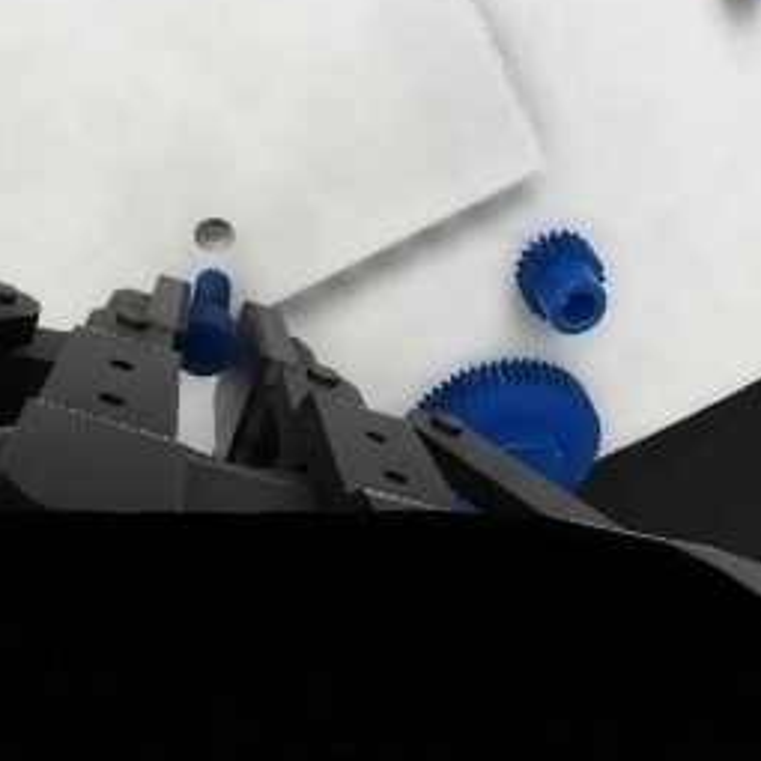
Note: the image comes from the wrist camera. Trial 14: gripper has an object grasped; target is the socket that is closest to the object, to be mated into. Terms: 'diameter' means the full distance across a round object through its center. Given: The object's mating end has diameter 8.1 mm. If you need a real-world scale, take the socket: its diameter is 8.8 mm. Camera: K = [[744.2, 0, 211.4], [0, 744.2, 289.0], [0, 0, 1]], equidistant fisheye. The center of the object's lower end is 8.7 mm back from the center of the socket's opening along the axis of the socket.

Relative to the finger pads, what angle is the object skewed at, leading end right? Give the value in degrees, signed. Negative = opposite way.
1

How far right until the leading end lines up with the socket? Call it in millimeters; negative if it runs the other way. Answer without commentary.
-2

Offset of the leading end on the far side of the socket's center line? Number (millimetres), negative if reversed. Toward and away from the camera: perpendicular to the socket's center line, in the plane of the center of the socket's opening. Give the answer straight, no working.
8

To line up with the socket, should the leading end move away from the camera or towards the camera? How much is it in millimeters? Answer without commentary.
Towards, 8 mm

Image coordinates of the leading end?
[213, 284]

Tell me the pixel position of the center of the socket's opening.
[214, 236]

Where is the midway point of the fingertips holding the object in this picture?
[203, 349]

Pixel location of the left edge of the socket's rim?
[195, 232]

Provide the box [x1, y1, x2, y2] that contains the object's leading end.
[195, 268, 231, 300]

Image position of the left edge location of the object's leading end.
[195, 281]

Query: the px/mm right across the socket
4.4

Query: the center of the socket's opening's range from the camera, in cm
17.1 cm

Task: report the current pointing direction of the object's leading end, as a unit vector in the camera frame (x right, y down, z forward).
[0.08, -0.46, 0.89]

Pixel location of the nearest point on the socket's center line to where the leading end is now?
[211, 254]

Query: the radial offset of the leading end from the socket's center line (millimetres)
8 mm
